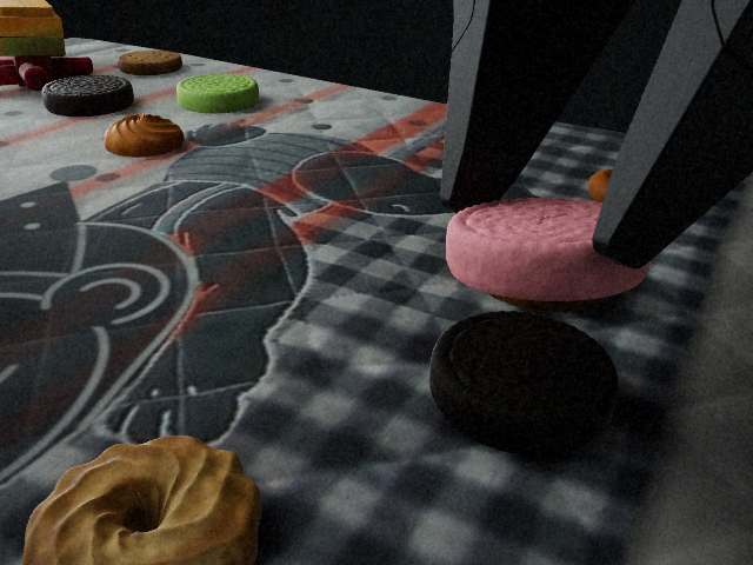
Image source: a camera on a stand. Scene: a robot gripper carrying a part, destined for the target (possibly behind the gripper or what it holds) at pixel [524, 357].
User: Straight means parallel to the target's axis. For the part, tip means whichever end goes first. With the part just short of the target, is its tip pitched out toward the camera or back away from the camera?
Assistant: Out toward the camera

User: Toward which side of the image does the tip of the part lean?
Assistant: Right

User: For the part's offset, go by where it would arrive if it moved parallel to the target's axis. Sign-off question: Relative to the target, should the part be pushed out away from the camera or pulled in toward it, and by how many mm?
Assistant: Out away from the camera, 2.9 mm

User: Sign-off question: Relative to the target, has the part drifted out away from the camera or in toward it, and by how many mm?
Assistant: In toward the camera, 2.9 mm

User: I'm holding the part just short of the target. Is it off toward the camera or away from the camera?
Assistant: It's off toward the camera.

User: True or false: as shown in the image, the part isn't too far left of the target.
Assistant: True

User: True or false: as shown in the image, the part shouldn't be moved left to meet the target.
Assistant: False

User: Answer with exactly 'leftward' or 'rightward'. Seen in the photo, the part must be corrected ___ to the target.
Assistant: leftward
